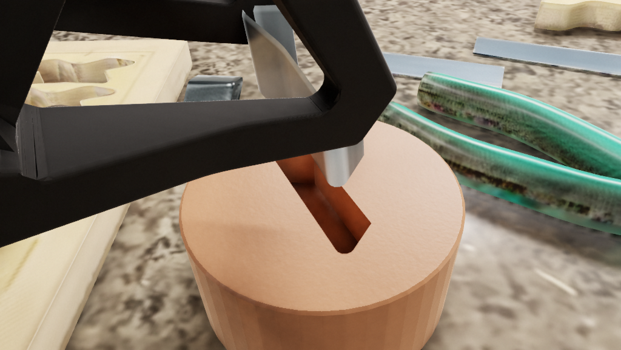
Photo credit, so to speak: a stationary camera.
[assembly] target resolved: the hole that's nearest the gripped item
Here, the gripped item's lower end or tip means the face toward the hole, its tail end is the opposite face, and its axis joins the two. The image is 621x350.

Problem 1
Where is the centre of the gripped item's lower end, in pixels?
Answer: [310, 124]
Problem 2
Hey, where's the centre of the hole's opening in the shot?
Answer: [320, 190]
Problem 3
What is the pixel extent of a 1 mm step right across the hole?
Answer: 3.4
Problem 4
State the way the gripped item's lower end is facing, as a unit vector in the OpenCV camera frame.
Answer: [0.11, 0.70, 0.70]
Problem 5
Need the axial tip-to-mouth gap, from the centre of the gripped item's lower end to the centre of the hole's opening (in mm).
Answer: 25 mm
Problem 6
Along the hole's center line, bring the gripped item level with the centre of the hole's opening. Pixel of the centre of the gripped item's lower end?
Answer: [313, 194]
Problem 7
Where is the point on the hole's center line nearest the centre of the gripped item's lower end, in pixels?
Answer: [318, 120]
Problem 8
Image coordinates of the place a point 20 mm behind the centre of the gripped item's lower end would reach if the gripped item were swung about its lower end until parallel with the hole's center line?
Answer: [306, 51]
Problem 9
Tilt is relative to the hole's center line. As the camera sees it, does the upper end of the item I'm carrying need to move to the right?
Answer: Yes
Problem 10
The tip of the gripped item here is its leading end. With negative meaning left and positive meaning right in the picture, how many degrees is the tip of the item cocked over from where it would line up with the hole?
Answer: 4°
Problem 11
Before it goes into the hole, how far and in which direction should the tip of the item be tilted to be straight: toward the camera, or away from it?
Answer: 4° toward the camera
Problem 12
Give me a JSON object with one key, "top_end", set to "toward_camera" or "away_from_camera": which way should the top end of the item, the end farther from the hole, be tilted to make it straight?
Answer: {"top_end": "away_from_camera"}
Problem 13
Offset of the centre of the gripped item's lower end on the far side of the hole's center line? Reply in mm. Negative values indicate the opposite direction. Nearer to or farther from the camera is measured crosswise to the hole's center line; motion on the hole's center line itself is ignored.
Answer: -2
